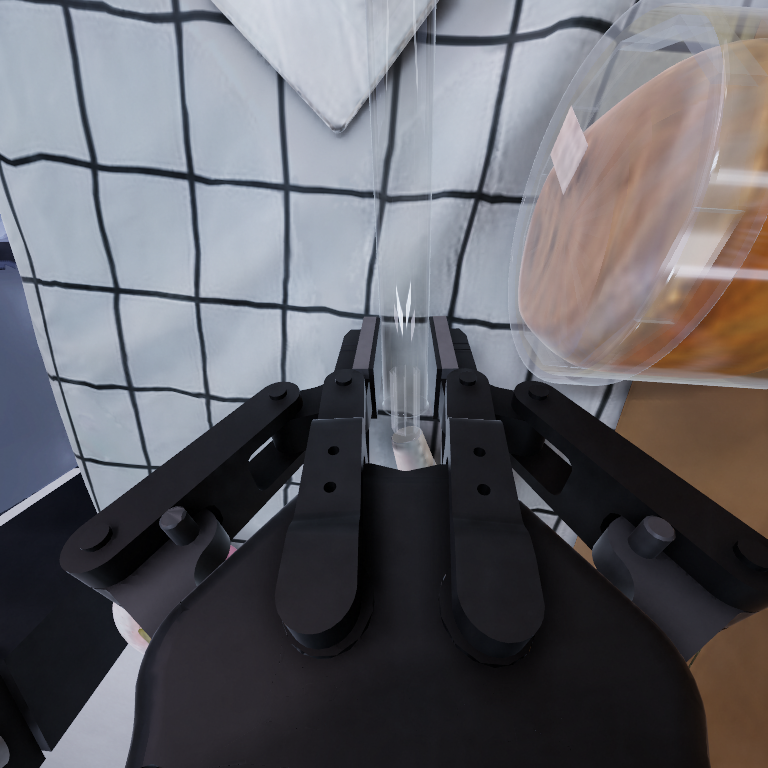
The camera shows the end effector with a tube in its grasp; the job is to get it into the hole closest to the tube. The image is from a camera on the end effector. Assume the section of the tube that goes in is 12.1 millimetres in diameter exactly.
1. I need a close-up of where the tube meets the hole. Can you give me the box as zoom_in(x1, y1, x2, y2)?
zoom_in(320, 350, 450, 480)
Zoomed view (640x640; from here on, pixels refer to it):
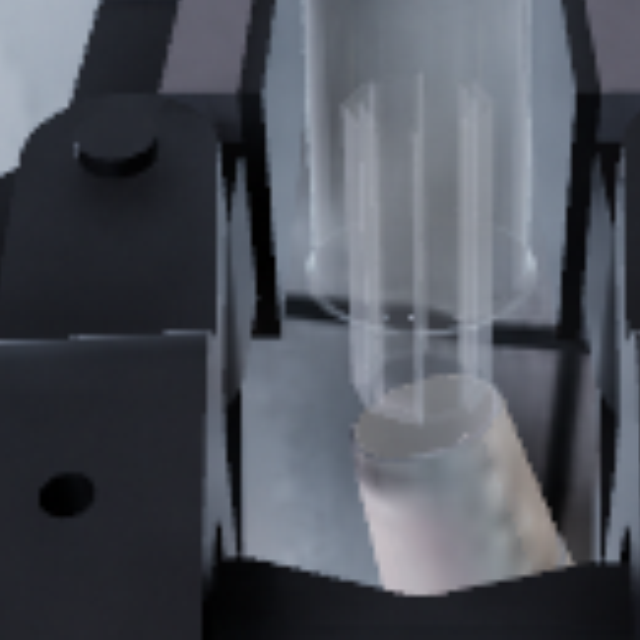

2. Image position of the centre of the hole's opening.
[424, 415]

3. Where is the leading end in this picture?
[421, 384]

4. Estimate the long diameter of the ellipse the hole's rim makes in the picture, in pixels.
142 px

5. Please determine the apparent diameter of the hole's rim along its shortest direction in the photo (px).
70 px

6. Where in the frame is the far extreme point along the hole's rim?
[413, 382]

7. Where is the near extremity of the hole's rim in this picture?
[435, 451]

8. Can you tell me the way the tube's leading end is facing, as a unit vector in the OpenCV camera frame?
[0.04, 0.88, 0.46]

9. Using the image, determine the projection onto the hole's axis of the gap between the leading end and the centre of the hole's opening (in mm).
2.3 mm

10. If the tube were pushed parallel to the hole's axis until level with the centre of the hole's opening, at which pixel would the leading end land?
[428, 404]

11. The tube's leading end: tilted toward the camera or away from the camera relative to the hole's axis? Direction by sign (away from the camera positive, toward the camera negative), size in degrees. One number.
8

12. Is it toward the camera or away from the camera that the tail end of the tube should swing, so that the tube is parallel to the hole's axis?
Away

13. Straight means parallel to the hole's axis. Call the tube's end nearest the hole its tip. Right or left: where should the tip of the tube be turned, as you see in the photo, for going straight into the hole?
right

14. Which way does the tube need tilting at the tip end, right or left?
Right

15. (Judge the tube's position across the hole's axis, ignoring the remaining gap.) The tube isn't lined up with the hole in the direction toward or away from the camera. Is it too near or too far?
Too far

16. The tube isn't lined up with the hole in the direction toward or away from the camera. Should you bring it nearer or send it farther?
Nearer
